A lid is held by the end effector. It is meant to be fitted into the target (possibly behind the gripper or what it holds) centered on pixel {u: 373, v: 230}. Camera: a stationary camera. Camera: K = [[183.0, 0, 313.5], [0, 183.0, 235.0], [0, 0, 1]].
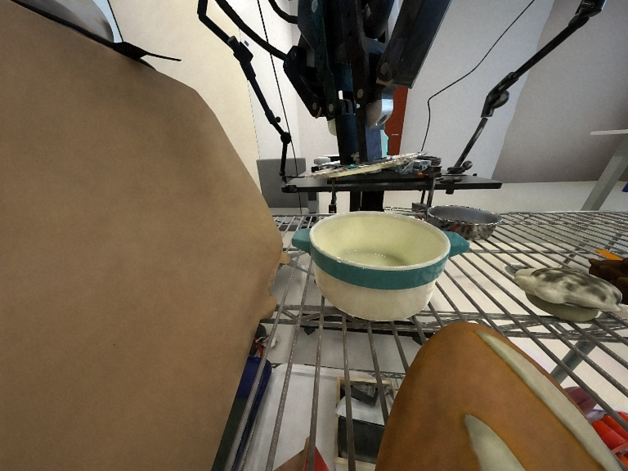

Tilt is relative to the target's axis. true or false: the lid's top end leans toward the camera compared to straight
false
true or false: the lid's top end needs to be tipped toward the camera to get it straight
true
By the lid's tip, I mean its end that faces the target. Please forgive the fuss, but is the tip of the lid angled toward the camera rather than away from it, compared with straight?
Yes
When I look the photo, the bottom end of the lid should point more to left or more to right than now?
left
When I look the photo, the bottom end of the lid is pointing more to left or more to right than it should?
right
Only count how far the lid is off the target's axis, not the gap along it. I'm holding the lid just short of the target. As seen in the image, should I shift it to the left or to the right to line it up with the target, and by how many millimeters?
To the right, 14.9 mm
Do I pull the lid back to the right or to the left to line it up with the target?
right
